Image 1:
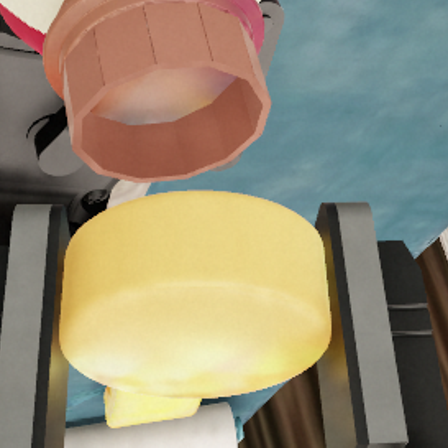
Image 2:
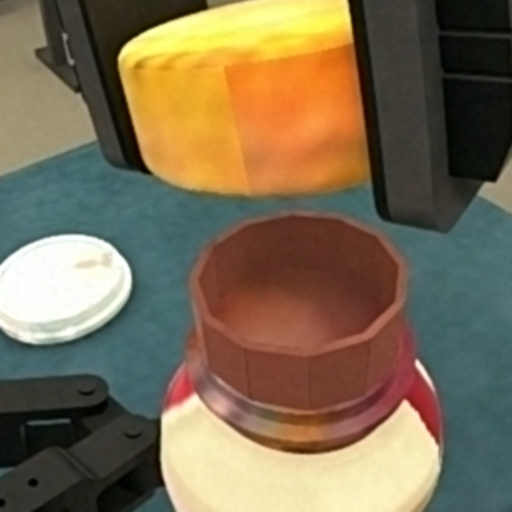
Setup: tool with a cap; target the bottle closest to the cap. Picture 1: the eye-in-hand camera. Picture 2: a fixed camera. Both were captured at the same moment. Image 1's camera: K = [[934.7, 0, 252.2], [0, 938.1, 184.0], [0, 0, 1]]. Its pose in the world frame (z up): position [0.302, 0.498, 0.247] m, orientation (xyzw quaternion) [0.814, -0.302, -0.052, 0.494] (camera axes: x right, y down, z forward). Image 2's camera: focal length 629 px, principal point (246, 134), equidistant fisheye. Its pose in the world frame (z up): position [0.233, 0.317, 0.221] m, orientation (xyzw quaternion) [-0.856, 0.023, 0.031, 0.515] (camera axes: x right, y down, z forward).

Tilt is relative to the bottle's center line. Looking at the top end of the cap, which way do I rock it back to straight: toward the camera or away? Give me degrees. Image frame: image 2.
Toward the camera, 6°
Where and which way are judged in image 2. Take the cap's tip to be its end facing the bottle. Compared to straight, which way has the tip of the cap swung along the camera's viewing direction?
Toward the camera
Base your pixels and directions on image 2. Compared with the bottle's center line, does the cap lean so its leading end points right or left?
right
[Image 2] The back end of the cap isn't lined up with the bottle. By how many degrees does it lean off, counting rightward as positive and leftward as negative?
-7°
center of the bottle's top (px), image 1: (172, 128)
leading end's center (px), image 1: (197, 250)
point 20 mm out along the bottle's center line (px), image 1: (195, 233)
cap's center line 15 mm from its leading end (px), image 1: (199, 342)
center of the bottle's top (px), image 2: (298, 273)
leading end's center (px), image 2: (293, 136)
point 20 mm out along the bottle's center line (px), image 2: (294, 158)
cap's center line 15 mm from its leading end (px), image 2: (273, 25)
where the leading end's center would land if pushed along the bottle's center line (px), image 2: (298, 271)
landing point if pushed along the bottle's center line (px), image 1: (171, 127)
